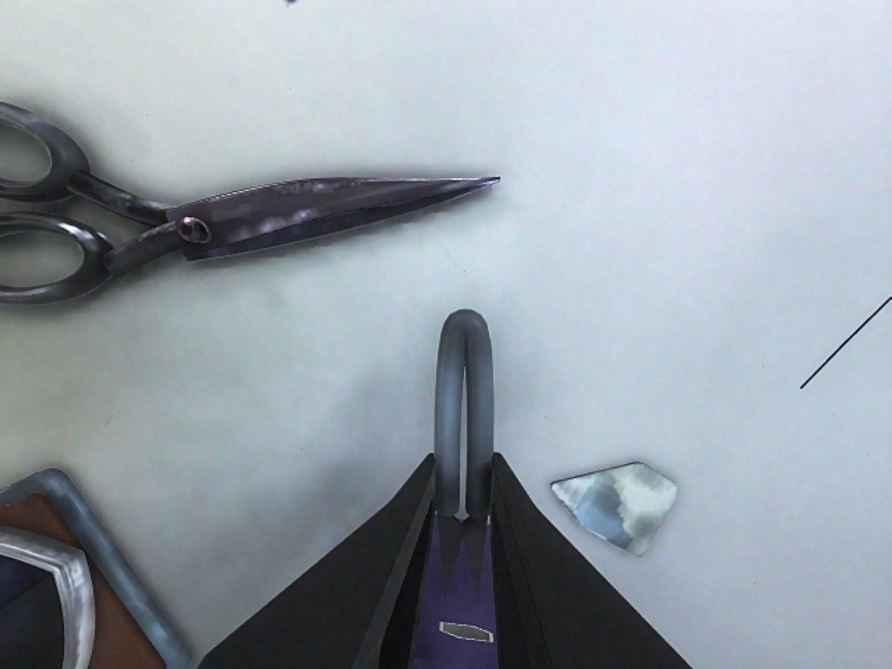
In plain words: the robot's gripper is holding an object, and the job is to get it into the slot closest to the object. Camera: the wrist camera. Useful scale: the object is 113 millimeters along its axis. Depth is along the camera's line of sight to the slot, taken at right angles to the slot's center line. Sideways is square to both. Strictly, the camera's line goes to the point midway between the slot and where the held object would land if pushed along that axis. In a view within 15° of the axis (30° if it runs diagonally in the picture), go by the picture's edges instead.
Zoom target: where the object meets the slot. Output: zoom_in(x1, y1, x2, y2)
zoom_in(400, 479, 590, 669)
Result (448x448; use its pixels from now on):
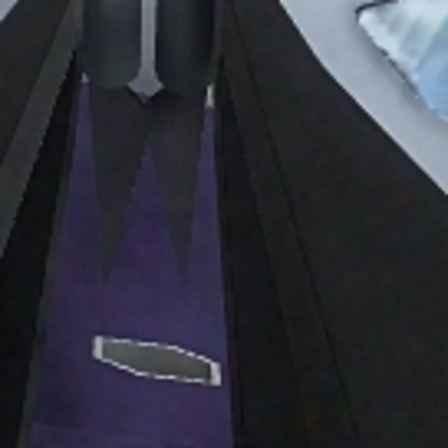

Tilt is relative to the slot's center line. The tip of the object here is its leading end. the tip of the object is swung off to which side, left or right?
right

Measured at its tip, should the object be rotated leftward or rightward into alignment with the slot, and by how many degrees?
Leftward, 14°
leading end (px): [144, 289]

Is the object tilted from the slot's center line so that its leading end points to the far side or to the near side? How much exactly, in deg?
6° to the far side

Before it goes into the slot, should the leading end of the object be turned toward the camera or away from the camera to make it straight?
toward
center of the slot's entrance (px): [157, 360]

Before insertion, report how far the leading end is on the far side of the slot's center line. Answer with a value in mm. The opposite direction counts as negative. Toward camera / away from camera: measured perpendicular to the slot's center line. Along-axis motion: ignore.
+5

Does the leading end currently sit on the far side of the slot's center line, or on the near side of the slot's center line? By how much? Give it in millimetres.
5 mm to the far side
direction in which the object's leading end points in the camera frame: [0.00, 0.98, 0.21]
